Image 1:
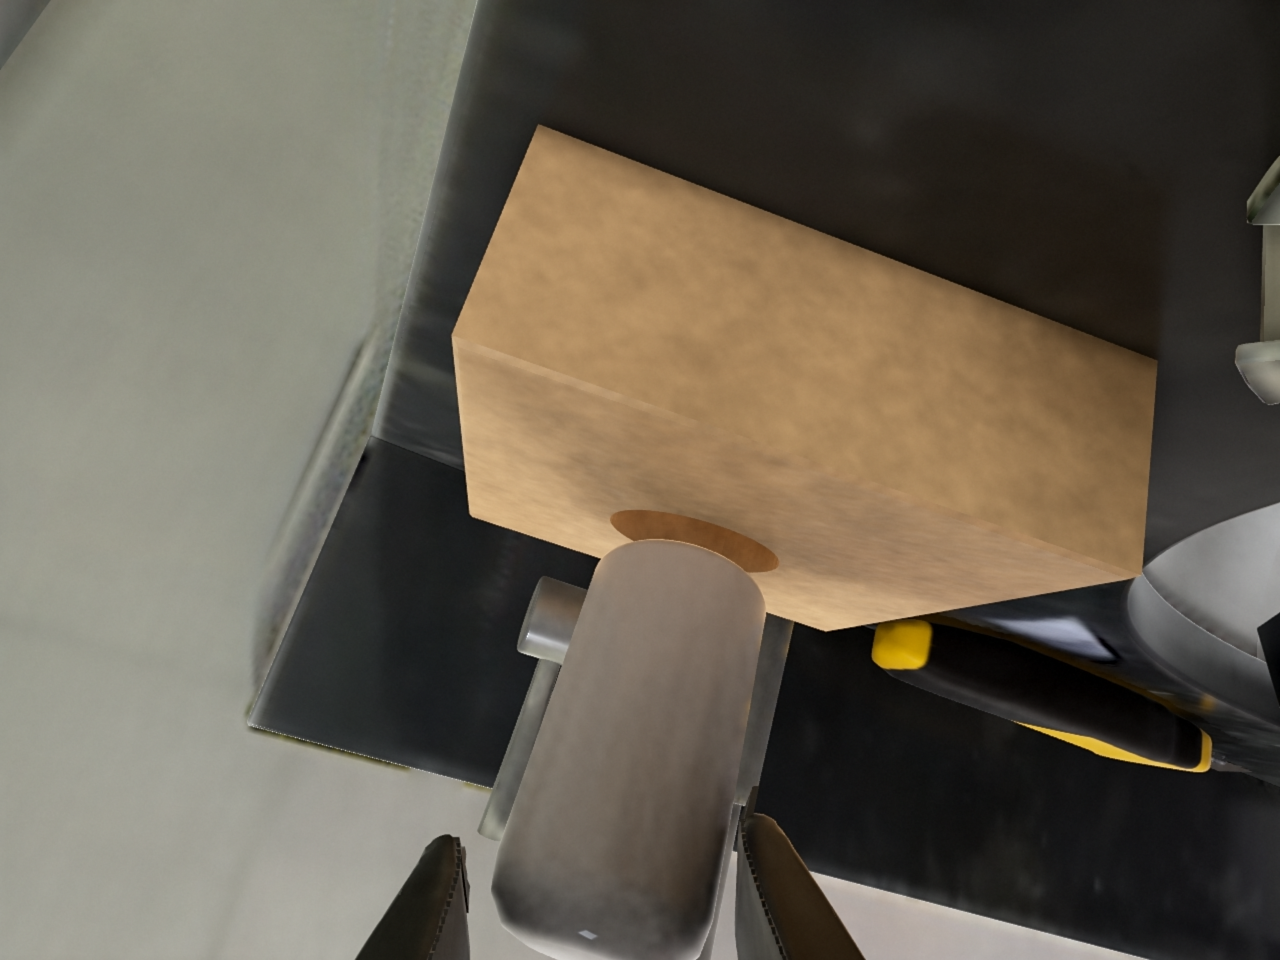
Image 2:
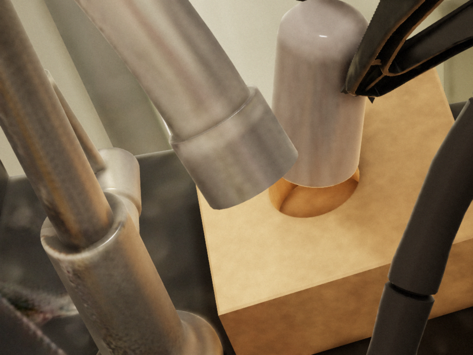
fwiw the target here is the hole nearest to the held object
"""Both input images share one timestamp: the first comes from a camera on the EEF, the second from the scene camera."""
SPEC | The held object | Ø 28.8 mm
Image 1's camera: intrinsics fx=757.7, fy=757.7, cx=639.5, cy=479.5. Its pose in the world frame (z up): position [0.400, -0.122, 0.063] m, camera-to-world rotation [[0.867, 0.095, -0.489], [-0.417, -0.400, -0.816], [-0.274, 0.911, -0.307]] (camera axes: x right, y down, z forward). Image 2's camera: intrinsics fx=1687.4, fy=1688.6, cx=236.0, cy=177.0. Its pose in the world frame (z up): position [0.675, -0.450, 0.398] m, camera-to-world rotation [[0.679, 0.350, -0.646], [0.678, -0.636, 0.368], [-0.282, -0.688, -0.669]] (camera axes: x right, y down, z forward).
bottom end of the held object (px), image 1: [681, 587]
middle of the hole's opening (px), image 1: [693, 543]
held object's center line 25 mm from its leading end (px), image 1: [643, 729]
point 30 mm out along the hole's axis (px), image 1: [646, 718]
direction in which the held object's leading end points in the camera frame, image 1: [0.25, -0.75, 0.61]
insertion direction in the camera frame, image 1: [0.27, -0.91, 0.31]
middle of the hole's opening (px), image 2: [313, 182]
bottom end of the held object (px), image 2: [312, 161]
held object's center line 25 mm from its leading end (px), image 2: [319, 97]
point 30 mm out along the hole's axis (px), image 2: [289, 115]
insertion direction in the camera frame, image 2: [0.28, 0.69, 0.67]
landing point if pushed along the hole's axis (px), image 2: [319, 180]
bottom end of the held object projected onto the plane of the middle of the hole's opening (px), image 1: [693, 540]
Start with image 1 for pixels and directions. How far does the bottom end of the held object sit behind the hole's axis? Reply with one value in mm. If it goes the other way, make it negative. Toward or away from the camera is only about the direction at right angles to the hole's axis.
-2.1
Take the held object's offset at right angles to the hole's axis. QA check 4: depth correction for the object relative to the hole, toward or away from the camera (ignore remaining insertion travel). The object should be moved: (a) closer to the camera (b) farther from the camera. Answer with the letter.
b
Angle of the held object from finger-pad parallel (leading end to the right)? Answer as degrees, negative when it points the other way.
16
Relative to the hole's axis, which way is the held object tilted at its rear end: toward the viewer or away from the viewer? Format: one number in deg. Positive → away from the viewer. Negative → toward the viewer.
-20
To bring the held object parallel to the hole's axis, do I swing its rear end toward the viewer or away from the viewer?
away
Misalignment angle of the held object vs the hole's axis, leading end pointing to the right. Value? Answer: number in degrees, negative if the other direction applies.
0
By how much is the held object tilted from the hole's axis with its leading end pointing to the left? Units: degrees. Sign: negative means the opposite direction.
0
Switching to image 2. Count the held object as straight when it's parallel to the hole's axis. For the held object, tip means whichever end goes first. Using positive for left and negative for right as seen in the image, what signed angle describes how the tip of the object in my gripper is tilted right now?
20°
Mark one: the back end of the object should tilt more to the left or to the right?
left
